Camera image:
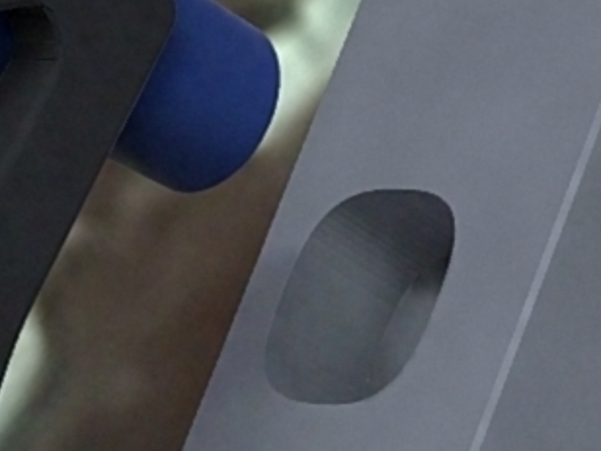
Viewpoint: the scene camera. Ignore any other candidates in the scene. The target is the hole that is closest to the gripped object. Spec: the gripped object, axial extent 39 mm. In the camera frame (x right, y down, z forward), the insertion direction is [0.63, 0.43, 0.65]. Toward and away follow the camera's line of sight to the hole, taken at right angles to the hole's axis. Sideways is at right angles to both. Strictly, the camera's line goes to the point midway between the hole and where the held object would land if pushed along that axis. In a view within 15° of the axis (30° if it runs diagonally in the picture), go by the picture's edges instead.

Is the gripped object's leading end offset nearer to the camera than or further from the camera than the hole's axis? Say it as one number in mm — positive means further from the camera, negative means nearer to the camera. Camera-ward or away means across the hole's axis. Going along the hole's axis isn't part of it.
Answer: -1

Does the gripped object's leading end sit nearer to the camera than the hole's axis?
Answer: yes

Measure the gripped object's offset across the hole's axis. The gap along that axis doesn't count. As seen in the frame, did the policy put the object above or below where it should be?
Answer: Above

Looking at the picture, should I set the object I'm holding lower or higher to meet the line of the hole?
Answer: lower

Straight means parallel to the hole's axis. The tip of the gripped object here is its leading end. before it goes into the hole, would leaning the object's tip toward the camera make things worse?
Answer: no

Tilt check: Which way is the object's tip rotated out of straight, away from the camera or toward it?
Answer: The tip is rotated 6° away from the camera.

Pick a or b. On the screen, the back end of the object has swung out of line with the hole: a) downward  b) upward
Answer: a

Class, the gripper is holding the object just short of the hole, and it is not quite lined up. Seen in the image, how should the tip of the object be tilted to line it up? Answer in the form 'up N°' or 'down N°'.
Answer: down 3°

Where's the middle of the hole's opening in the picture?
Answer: [358, 295]

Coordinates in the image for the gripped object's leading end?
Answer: [213, 109]

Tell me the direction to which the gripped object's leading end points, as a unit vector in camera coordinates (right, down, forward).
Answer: [0.60, 0.34, 0.73]

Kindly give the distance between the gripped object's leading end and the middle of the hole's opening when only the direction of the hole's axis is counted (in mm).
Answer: 25

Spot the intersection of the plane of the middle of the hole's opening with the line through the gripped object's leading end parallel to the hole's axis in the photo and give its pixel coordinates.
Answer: [408, 234]

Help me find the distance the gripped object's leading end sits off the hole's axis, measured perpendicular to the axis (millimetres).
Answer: 7

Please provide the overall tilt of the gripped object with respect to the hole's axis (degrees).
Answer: 7
